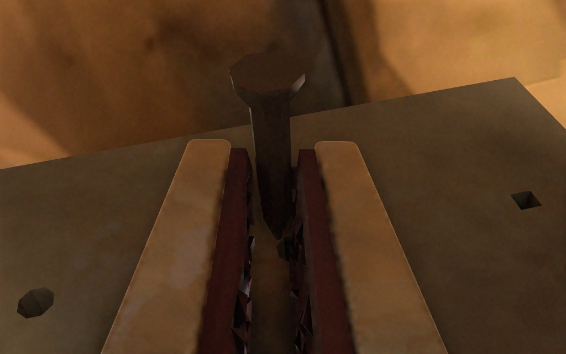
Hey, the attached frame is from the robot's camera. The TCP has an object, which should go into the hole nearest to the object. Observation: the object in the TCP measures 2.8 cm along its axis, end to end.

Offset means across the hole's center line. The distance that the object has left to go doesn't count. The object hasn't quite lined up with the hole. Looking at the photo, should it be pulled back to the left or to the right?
It should be pulled back to the right.

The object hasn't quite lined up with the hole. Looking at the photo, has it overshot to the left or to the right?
It has overshot to the left.

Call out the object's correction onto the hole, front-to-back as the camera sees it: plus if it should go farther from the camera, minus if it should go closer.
+1 mm
